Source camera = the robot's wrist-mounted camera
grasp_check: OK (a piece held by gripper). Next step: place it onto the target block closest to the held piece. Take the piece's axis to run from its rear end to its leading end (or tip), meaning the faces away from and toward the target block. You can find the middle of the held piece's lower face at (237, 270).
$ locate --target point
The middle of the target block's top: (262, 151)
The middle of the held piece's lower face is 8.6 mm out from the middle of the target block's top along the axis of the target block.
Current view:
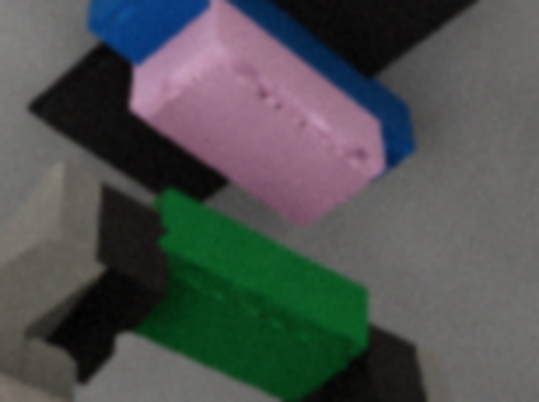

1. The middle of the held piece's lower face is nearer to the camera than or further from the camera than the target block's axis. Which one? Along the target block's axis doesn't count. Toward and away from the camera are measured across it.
Further

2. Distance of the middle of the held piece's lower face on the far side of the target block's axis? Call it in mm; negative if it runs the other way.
14

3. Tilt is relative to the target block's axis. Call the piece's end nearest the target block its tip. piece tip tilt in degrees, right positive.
6

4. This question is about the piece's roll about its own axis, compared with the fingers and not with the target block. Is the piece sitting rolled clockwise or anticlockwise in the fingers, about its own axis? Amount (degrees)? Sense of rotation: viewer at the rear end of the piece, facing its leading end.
Anticlockwise, 1°

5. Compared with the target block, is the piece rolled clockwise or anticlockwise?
Anticlockwise

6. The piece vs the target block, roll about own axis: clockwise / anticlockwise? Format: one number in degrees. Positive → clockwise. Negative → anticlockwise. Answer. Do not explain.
-10
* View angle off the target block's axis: 43°
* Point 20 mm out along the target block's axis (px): (267, 266)
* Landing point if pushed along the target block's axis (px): (236, 223)
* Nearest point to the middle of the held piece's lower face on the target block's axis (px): (264, 198)
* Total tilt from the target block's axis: 6°
